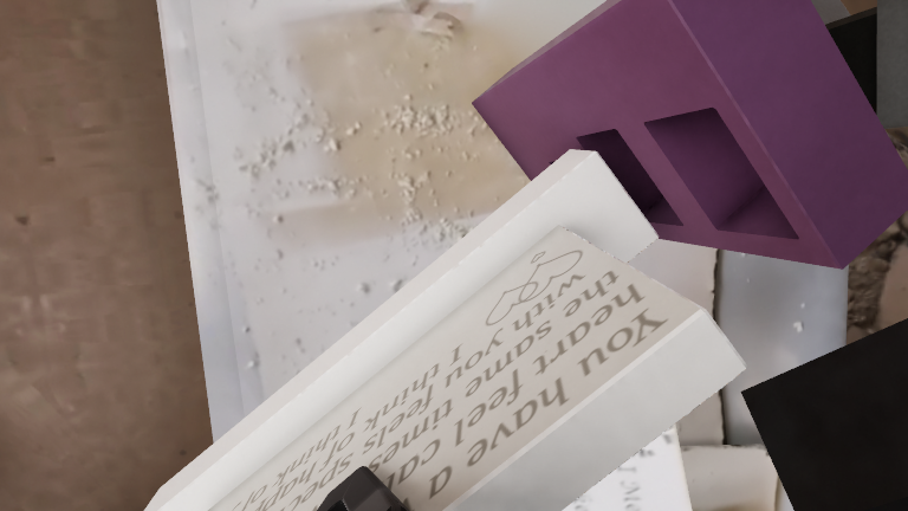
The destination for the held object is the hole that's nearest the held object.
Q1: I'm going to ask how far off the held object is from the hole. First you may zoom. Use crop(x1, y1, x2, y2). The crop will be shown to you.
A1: crop(360, 30, 780, 450)
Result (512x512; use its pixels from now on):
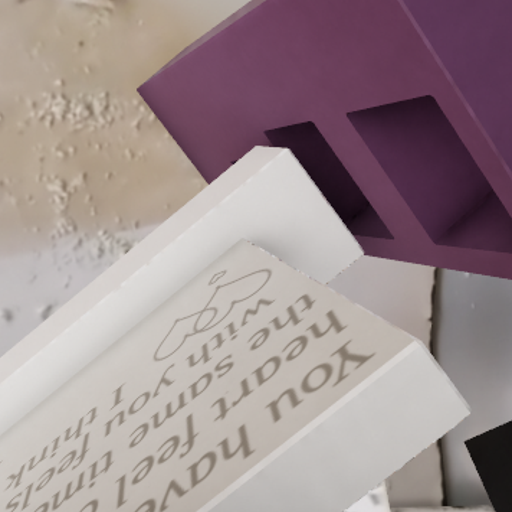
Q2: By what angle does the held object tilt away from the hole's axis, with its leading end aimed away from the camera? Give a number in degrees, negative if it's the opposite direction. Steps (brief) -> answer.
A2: If it were straight, the held object would be seen about 70° from end-on
It's seen about 77° from end-on
Its tail end leans 77 - 70 = 7° farther from the camera, so its leading end points closer to the camera
=> -7
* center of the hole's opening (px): (325, 182)
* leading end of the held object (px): (309, 196)
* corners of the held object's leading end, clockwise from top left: (257, 144), (288, 146), (366, 253), (326, 237)
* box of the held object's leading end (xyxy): [257, 144, 366, 253]
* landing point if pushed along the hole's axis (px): (322, 184)
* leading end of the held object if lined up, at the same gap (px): (312, 194)
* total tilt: 8 deg
